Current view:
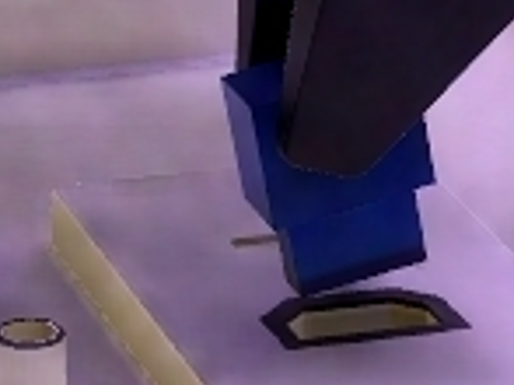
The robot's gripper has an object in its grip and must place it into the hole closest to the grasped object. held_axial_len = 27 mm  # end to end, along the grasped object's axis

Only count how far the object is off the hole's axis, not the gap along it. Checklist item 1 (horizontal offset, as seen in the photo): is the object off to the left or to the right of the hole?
Left
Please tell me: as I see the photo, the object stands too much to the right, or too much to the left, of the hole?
Too much to the left
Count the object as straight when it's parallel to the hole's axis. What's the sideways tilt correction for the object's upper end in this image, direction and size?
Right, 10°
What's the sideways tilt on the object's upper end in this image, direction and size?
Left, 10°
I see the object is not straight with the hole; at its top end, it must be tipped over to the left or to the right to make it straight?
It must be tipped to the right.
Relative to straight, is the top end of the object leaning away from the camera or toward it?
It leans 3 degrees toward the camera.
